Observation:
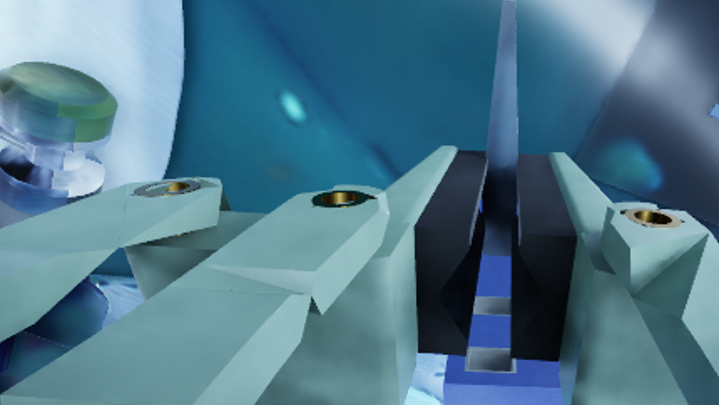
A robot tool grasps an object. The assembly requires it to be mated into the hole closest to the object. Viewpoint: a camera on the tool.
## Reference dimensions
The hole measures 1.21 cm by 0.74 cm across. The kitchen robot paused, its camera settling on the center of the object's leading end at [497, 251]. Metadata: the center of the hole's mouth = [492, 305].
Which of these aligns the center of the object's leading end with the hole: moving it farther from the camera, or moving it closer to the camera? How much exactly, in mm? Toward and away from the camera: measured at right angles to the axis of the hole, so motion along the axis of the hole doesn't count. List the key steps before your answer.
Leading end at [497, 251], hole at [492, 305]
Gap along the axis ≈ 22.8 mm
Pushed straight in, it lands at [494, 310]
Its miss has a component of 4.8 px closer to the camera
Scale that way ≈ 2.21 px/mm
Offset = 4.8 / 2.21 = 2.2 mm
Answer: Farther, 2.2 mm

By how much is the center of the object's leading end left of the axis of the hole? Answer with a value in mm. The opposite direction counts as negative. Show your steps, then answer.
Leading end at [497, 251], hole at [492, 305]
Gap along the axis ≈ 22.8 mm
Pushed straight in, it lands at [494, 310]
Its miss has a component of 2.3 px right
Scale that way ≈ 3.17 px/mm
Offset = 2.3 / 3.17 = 0.7 mm
Answer: -0.7

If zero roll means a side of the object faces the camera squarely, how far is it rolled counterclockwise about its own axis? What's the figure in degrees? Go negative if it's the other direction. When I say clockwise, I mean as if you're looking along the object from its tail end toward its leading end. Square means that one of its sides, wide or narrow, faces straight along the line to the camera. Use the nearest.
-1

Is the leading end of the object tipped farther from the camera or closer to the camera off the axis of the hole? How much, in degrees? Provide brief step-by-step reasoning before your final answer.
If it were straight, the object would be seen about 54° from end-on
It's seen about 49° from end-on
Its tail end leans 54 - 49 = 5° closer to the camera, so its leading end points farther from the camera
Answer: Farther, 5°

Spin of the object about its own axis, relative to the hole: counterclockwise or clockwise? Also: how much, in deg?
Clockwise, 2°
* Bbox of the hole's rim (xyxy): [472, 297, 511, 314]
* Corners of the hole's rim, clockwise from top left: [473, 297], [511, 298], [511, 314], [472, 313]
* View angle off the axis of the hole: 47°
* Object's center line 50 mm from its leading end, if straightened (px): [508, 59]
